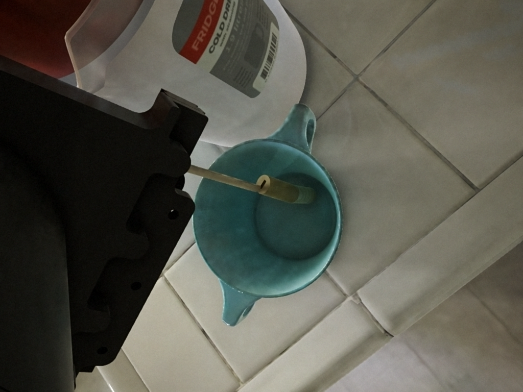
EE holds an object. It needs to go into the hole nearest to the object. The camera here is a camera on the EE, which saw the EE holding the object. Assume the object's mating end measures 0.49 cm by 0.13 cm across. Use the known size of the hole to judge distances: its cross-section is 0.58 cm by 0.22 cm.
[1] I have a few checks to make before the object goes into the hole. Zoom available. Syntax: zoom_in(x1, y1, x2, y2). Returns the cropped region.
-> zoom_in(200, 140, 300, 240)
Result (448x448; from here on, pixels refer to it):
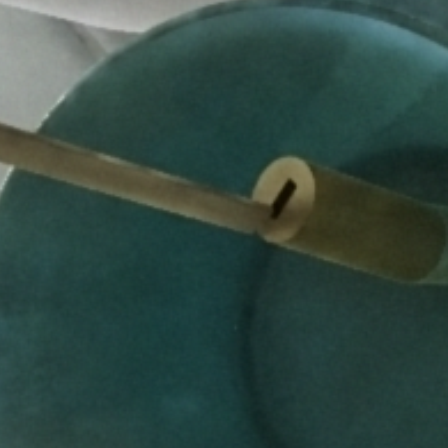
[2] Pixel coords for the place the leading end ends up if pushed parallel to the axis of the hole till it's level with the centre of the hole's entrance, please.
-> [260, 219]
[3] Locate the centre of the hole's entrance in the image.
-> [282, 199]
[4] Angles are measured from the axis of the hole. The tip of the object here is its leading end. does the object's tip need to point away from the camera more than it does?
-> no
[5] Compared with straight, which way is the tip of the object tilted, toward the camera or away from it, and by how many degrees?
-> Away from the camera, 2°
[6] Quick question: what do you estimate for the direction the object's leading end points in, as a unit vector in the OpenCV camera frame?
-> [0.67, 0.19, 0.72]
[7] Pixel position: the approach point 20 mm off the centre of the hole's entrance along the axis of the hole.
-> [171, 162]
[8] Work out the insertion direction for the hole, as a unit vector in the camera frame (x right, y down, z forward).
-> [0.69, 0.21, 0.69]
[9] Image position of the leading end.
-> [260, 219]
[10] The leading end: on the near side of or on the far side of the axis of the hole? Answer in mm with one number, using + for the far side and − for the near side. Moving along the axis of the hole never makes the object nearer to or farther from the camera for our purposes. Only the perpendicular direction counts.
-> 2.7
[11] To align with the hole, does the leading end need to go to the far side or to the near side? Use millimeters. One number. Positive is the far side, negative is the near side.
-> -2.7
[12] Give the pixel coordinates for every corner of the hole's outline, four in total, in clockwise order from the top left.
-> [289, 177], [298, 185], [275, 221], [266, 212]
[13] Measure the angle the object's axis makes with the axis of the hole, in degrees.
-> 2°
